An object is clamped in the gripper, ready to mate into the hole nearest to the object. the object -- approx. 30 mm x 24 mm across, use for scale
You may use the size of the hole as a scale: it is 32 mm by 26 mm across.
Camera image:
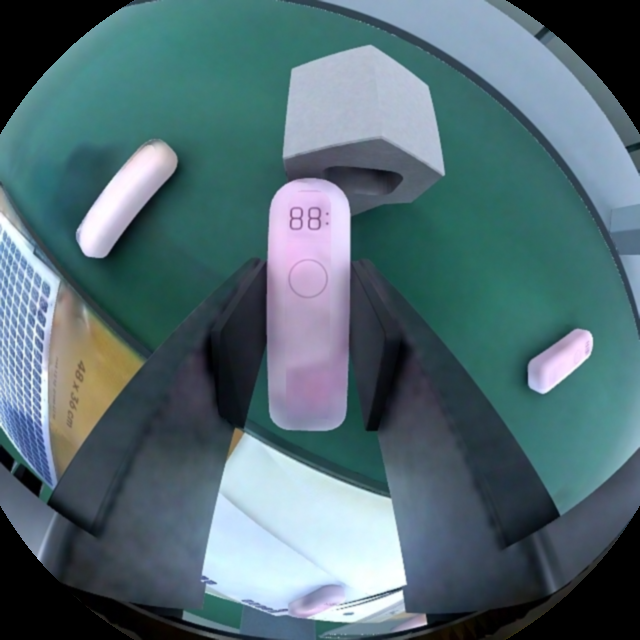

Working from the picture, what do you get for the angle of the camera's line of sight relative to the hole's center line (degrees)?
65°
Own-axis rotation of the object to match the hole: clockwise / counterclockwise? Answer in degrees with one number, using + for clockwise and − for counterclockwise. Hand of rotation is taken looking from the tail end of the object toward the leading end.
+1
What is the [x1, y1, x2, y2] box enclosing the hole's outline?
[319, 165, 402, 195]
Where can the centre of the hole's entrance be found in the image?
[360, 182]
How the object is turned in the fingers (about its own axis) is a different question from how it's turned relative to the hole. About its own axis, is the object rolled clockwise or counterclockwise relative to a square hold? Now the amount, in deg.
0°
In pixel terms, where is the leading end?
[310, 185]
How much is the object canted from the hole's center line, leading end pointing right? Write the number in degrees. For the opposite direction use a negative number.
-1
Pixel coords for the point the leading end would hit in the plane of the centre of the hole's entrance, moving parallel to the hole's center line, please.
[310, 181]
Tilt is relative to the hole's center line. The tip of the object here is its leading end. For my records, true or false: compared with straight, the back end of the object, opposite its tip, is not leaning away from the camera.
True
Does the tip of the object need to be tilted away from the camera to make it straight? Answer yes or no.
no
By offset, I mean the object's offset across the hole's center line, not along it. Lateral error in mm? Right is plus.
-19.8 mm
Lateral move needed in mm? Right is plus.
19.8 mm
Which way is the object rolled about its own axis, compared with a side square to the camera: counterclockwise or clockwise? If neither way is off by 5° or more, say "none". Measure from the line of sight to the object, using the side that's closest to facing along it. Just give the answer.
none
